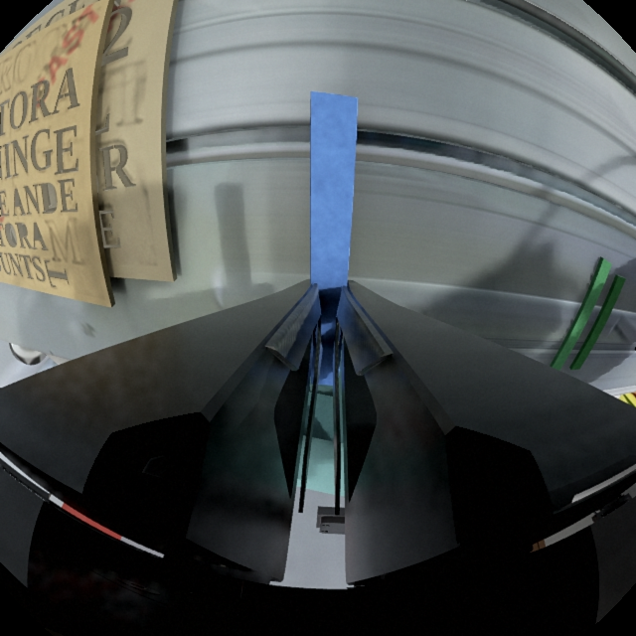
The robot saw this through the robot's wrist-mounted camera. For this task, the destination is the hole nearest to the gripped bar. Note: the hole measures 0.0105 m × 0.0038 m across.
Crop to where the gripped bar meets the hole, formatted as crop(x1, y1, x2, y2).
crop(240, 280, 390, 430)
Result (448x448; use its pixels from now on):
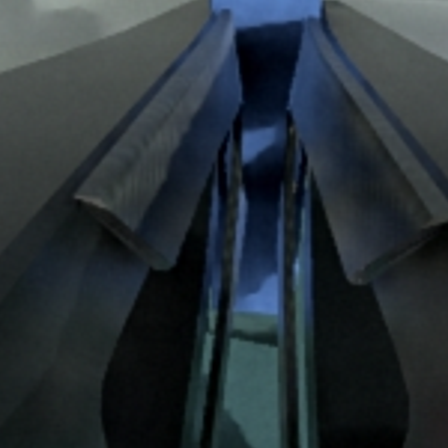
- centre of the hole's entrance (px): [247, 329]
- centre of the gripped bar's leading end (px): [252, 304]
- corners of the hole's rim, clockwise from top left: [210, 310], [291, 326], [285, 348], [202, 332]
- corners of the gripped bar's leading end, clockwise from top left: [213, 292], [292, 296], [292, 315], [211, 311]
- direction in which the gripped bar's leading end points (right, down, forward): [-0.02, 0.82, 0.57]
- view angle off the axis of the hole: 41°
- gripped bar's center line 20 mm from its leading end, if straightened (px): [262, 170]
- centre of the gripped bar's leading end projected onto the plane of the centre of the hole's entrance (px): [250, 343]

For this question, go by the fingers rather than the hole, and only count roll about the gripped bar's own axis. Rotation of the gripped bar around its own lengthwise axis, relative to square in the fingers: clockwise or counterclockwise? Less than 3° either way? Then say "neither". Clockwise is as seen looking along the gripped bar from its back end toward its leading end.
neither

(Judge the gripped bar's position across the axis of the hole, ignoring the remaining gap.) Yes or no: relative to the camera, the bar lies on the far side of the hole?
No

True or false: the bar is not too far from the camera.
True

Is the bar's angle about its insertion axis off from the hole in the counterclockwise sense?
Yes.

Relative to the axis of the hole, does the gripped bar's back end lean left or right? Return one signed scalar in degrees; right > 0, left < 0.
-1

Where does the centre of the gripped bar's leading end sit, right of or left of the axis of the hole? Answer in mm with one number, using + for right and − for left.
0.4
